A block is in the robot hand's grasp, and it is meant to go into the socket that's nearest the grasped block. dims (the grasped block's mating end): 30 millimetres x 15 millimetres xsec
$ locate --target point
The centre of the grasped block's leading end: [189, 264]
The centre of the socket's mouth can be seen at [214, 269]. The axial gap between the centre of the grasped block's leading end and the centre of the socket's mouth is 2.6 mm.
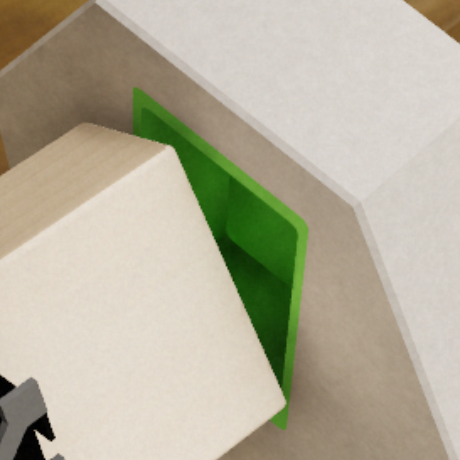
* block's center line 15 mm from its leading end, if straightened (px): [76, 358]
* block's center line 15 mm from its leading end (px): [68, 350]
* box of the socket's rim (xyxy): [141, 103, 298, 417]
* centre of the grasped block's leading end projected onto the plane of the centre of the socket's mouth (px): [208, 249]
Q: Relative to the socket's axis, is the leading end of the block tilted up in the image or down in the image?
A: down
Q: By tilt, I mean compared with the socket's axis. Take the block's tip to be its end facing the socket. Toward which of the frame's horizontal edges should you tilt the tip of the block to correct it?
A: Toward the top edge
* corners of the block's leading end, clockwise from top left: [84, 118], [175, 143], [291, 406], [202, 371]
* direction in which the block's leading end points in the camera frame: [0.65, -0.58, 0.48]
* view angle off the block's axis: 67 degrees
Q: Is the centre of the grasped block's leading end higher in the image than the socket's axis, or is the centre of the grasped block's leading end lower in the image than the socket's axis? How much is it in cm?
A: higher, 0.2 cm
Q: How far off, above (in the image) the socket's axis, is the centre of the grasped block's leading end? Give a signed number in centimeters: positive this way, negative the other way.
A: 0.2
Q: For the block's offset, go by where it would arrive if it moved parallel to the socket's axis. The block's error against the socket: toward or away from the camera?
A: Toward
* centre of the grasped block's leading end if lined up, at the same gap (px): [195, 285]
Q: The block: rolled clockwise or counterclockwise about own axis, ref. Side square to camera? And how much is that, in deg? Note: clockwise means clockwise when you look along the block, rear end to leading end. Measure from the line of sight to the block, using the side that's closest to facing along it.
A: clockwise, 29 degrees
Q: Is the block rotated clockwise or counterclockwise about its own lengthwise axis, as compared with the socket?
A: counterclockwise
